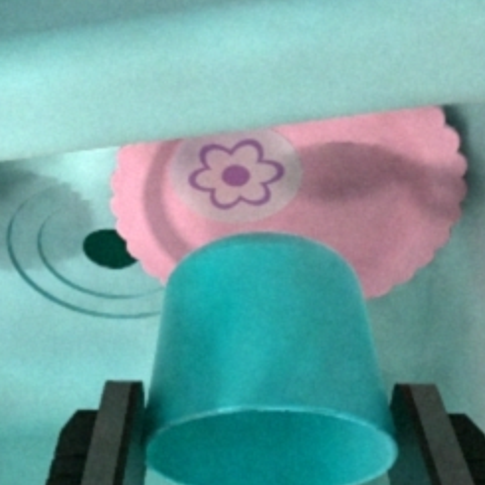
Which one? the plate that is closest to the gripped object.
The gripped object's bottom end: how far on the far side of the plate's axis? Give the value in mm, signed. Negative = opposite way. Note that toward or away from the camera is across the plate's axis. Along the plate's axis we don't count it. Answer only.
-4

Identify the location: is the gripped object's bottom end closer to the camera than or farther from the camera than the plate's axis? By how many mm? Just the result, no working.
closer, 4 mm

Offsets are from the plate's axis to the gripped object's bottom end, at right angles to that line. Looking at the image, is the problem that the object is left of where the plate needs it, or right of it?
It's left of it.

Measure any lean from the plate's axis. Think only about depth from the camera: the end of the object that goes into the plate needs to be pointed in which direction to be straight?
Away from the camera

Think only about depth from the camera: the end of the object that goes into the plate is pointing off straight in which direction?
Toward the camera
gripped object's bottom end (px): (260, 278)
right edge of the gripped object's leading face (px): (346, 274)
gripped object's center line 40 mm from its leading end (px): (267, 450)
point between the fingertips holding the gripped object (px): (267, 430)
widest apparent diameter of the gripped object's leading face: 171 px
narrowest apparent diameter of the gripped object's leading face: 96 px
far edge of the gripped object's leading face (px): (264, 321)
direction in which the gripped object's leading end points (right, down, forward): [0.02, -0.79, 0.61]
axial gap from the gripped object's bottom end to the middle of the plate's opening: 26 mm
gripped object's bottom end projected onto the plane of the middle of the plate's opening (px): (257, 201)
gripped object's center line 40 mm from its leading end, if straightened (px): (268, 440)
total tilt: 7°
